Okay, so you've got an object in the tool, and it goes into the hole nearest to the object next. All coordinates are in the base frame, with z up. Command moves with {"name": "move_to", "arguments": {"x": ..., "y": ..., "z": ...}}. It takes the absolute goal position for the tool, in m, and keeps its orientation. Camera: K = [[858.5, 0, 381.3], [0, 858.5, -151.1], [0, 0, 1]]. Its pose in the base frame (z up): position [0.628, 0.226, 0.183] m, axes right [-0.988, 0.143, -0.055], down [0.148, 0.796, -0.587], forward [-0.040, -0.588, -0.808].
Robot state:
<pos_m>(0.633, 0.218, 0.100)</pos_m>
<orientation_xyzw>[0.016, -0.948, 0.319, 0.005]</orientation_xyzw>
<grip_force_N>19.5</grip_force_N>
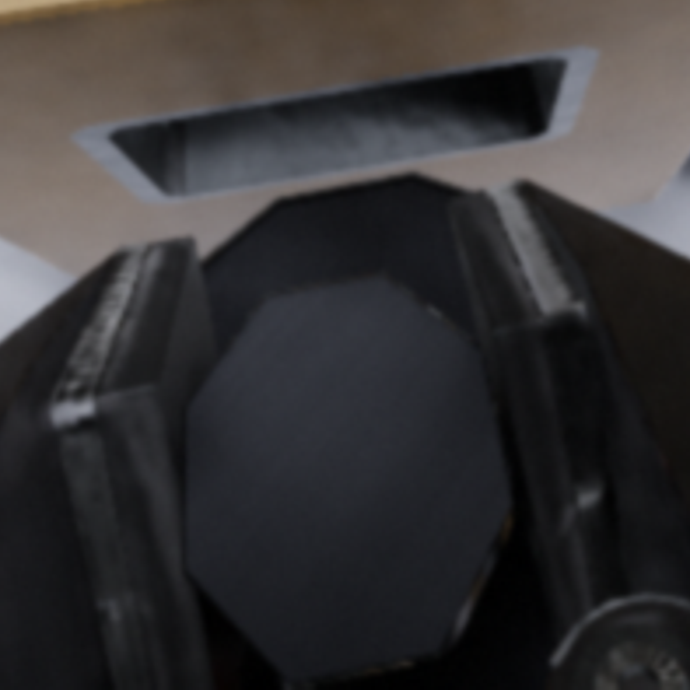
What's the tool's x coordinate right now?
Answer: 0.633 m

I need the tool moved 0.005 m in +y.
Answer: {"name": "move_to", "arguments": {"x": 0.633, "y": 0.223, "z": 0.100}}
